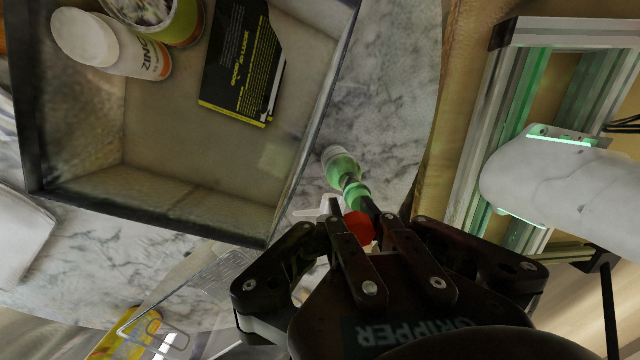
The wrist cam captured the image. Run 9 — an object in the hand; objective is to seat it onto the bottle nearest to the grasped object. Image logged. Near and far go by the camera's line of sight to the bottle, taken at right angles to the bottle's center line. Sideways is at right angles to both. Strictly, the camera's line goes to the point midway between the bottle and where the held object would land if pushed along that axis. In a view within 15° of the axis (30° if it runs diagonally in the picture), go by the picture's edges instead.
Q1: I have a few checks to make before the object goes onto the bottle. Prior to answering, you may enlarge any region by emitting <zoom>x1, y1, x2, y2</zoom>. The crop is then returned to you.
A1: <zoom>300, 170, 400, 270</zoom>
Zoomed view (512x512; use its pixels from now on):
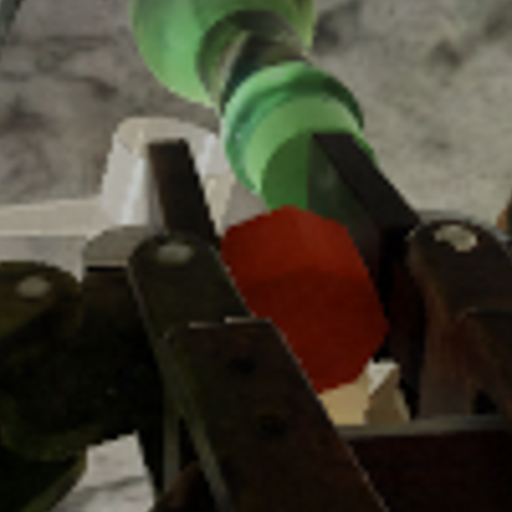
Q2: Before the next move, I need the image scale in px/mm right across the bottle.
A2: 5.5
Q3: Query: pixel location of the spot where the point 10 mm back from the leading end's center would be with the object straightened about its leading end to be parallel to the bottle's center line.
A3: [300, 318]
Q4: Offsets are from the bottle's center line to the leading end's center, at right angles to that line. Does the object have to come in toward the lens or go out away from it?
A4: out
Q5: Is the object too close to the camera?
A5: Yes.
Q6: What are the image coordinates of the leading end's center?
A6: [282, 276]
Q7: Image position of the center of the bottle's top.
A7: [319, 179]
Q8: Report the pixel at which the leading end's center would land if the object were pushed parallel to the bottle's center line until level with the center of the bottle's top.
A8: [236, 171]
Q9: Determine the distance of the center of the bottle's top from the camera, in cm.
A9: 18.1 cm
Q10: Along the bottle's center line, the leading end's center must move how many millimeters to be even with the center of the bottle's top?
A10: 32.6 mm
